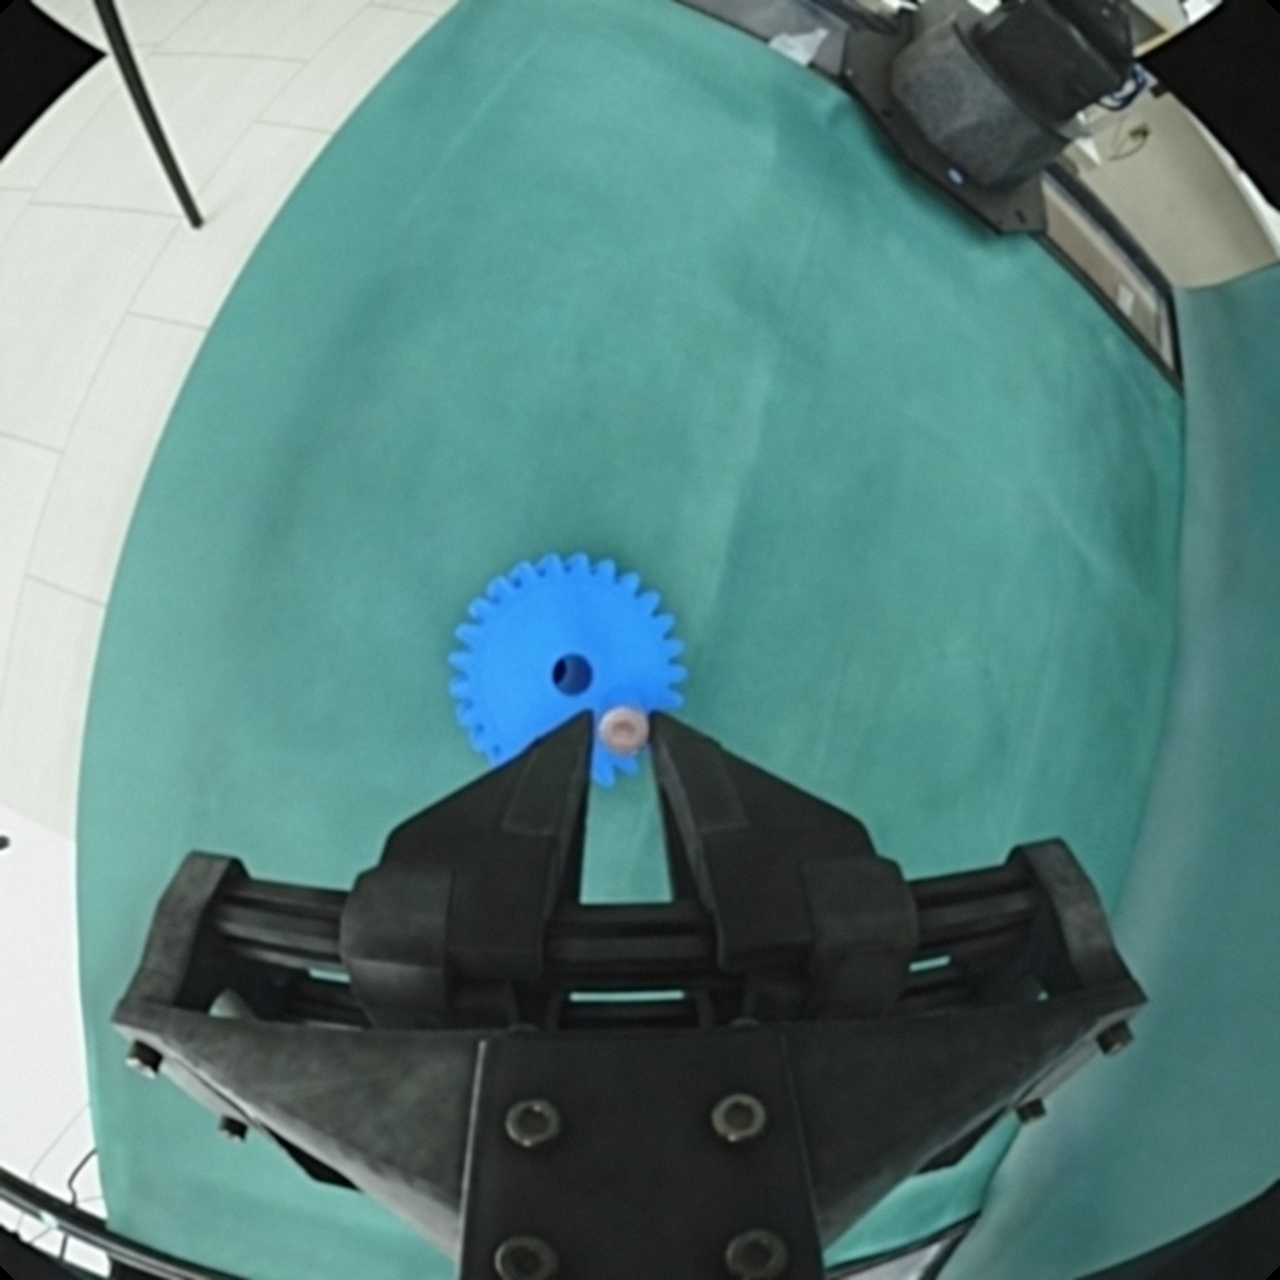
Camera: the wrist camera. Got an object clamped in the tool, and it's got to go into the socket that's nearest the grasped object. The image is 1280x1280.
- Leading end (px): (619, 705)
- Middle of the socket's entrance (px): (573, 674)
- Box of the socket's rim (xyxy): [552, 654, 592, 695]
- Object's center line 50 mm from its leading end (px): (624, 731)
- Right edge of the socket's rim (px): (593, 674)
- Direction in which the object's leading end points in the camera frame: [-0.06, -0.02, 1.00]
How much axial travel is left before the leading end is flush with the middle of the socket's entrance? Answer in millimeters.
Hard to tell when looking along the axis: probably 10 to 31 mm. A side view would settle it.
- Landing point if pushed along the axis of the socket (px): (605, 700)
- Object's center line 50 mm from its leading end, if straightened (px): (678, 726)
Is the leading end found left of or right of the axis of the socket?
Right
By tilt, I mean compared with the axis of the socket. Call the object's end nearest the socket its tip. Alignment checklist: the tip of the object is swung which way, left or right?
right
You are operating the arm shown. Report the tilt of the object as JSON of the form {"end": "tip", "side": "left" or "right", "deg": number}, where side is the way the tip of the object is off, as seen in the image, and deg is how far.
{"end": "tip", "side": "right", "deg": 14.7}
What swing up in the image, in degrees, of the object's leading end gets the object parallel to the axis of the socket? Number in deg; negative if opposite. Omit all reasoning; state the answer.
-1.1
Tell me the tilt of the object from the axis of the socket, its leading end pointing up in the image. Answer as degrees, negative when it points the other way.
1.1
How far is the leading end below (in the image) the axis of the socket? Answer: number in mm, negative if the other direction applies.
8.8
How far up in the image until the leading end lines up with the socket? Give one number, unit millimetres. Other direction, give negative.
8.8
